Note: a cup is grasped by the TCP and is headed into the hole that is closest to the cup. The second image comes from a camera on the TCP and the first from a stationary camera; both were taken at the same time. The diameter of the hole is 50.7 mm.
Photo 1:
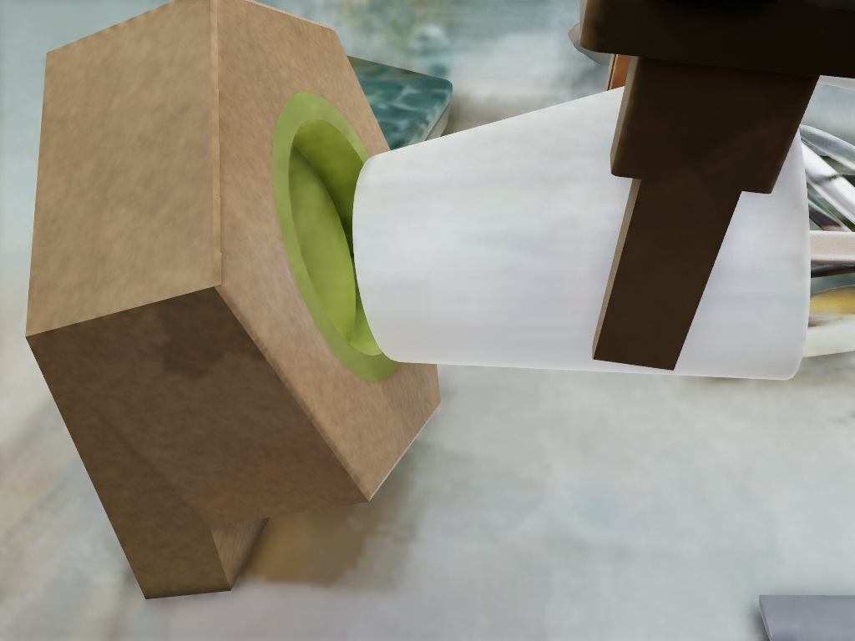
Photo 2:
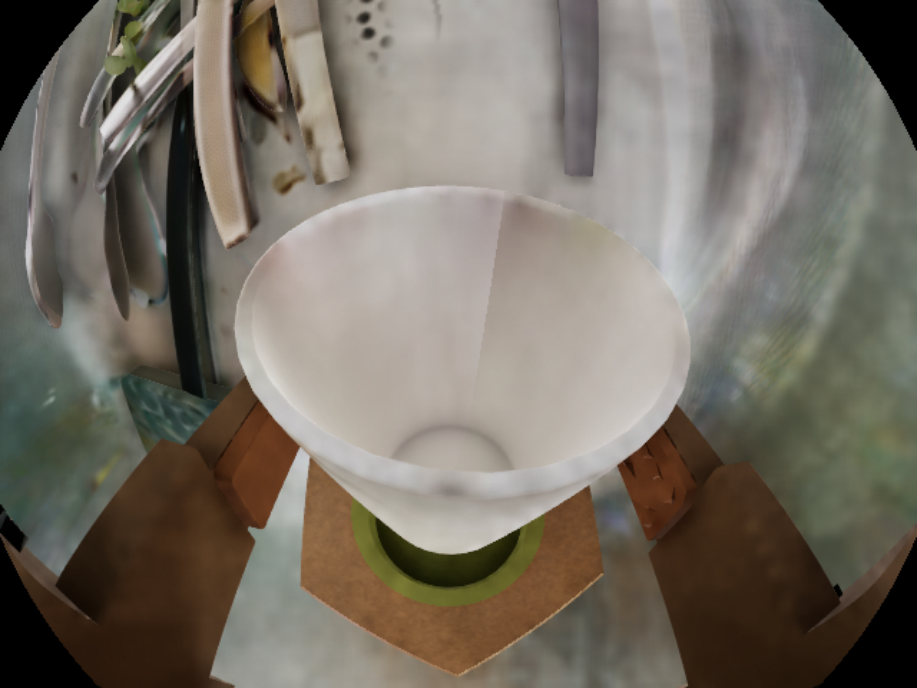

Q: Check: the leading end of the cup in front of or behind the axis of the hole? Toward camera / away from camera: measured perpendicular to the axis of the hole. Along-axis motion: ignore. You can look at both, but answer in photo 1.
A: behind
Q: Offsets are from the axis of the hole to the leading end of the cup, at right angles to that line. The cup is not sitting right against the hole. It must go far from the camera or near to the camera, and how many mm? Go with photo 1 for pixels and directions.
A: Near to the camera, by 3.0 mm.
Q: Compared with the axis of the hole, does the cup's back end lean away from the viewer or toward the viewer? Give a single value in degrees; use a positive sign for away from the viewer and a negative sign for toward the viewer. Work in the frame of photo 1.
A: 2
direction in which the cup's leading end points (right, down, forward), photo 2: [-0.05, 0.71, 0.71]
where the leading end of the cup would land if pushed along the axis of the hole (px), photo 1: (364, 265)
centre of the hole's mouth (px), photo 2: (447, 510)
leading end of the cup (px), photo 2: (449, 484)
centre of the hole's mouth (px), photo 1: (351, 237)
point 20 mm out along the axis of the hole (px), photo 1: (439, 213)
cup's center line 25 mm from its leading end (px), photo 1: (504, 246)
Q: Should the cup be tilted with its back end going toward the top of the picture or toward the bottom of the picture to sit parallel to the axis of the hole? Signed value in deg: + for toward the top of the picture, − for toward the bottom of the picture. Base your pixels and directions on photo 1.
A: 8
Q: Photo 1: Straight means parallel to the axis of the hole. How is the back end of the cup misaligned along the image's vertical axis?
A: Tilted down
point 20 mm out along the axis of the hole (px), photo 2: (446, 497)
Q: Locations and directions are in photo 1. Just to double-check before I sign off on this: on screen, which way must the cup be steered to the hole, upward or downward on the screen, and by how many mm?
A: Upward, 6.5 mm
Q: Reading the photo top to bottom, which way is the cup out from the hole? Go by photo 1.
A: Toward the bottom
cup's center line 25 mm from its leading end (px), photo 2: (453, 447)
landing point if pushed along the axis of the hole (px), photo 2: (449, 488)
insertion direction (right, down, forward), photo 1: [-0.93, 0.21, 0.31]
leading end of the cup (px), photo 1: (388, 259)
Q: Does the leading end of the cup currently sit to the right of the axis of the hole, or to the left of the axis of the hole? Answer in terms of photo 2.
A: right
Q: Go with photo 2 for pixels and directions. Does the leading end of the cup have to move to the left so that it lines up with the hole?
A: yes
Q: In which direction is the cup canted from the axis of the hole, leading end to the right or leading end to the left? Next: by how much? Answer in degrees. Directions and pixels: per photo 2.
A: 3° left
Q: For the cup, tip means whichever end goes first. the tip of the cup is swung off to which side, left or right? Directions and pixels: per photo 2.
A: left
